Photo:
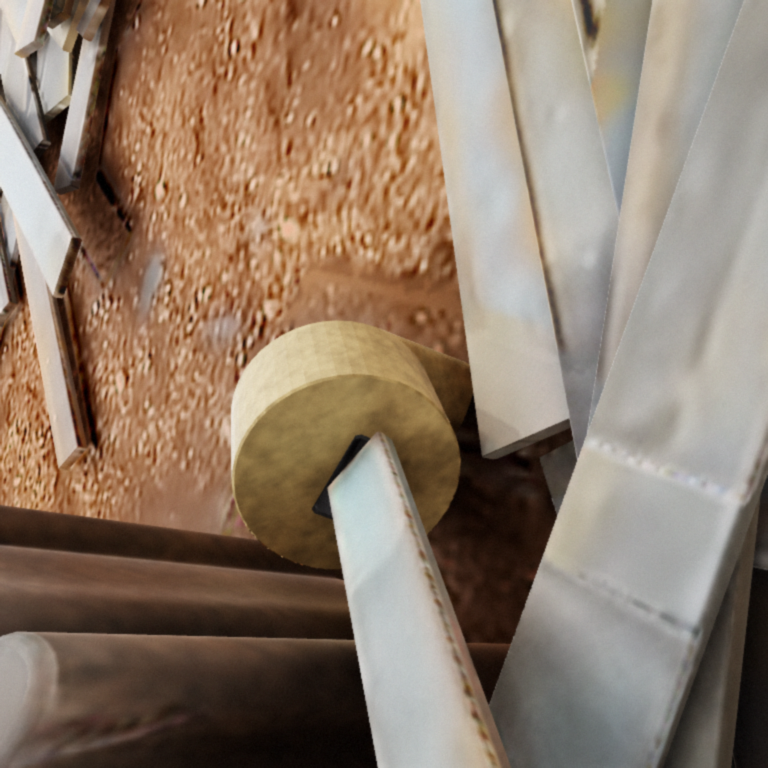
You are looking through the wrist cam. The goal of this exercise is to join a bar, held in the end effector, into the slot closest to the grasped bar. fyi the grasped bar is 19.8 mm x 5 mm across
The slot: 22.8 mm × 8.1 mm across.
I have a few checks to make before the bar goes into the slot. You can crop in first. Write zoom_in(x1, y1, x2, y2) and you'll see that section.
zoom_in(190, 360, 550, 720)
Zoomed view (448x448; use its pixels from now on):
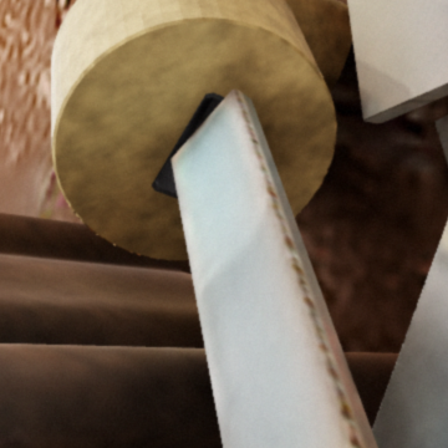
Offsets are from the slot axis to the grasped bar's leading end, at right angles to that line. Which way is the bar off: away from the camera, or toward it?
toward
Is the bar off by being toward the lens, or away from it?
Toward the lens, 5.8 mm.
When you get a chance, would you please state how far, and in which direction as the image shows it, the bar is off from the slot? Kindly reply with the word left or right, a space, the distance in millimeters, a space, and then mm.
right 3.4 mm
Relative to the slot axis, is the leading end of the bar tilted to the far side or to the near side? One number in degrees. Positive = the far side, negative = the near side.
5
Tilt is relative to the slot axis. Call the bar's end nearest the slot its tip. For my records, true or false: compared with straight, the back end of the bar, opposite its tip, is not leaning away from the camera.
True
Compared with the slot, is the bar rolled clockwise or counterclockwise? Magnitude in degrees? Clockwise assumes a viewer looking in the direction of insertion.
Clockwise, 12 deg
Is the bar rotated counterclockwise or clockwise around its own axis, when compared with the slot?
Clockwise
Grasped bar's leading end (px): [211, 131]
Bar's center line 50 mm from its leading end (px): [251, 282]
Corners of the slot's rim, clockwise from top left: [207, 95], [242, 109], [188, 198], [153, 185]
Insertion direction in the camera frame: [-0.16, -0.45, 0.88]
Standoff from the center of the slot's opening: 4.3 mm
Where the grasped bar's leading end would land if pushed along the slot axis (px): [208, 119]
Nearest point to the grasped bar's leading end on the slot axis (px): [200, 159]
